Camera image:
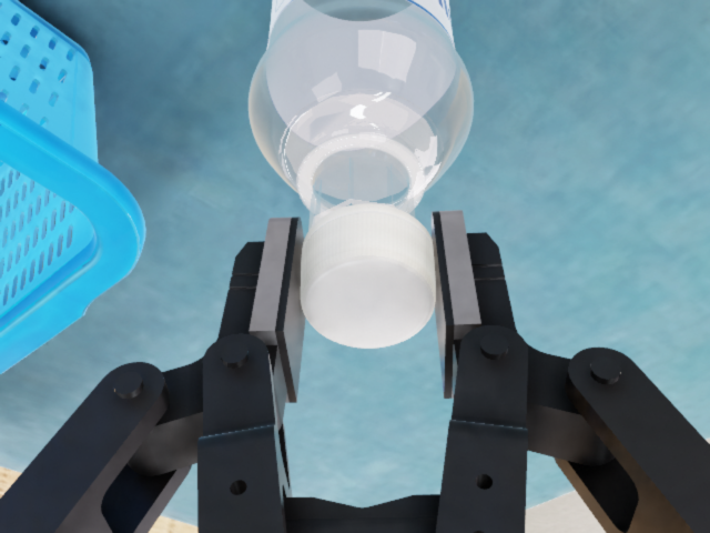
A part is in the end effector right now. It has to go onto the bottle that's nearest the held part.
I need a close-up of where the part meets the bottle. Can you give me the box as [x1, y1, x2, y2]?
[260, 130, 500, 370]
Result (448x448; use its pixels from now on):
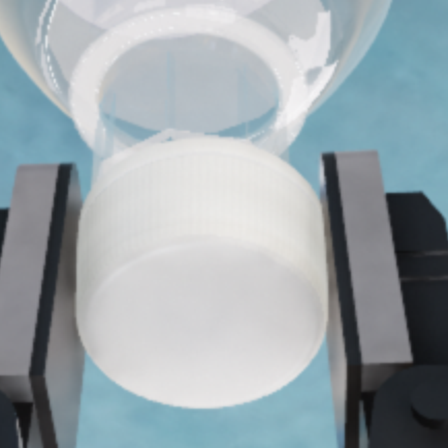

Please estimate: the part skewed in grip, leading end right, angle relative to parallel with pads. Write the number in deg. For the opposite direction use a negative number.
0

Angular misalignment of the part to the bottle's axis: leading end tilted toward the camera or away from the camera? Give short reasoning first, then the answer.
If it were straight, the part would be seen about 49° from end-on
It's seen about 42° from end-on
Its tail end leans 49 - 42 = 7° toward the camera, so its leading end points away from the camera
=> away

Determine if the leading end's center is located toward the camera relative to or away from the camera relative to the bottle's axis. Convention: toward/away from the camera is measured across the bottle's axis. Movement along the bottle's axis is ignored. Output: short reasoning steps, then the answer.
Leading end at (202, 233), bottle at (189, 200)
Gap along the axis ≈ 3.2 mm
Pushed straight on, it lands at (202, 214)
Its miss has a component of 14.0 px away from the camera
Scale that way ≈ 5.37 px/mm
Offset = 14.0 / 5.37 = 2.6 mm
=> away

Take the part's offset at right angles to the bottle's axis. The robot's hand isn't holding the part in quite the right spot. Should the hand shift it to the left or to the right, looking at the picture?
It should shift it to the left.

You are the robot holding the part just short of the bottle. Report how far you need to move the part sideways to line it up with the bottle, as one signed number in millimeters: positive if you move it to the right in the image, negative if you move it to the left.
-1.5 mm
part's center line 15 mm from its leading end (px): (201, 319)
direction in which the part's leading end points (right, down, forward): [0.02, -0.68, 0.74]
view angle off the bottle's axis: 48°
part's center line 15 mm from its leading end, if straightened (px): (203, 330)
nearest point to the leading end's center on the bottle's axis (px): (189, 219)
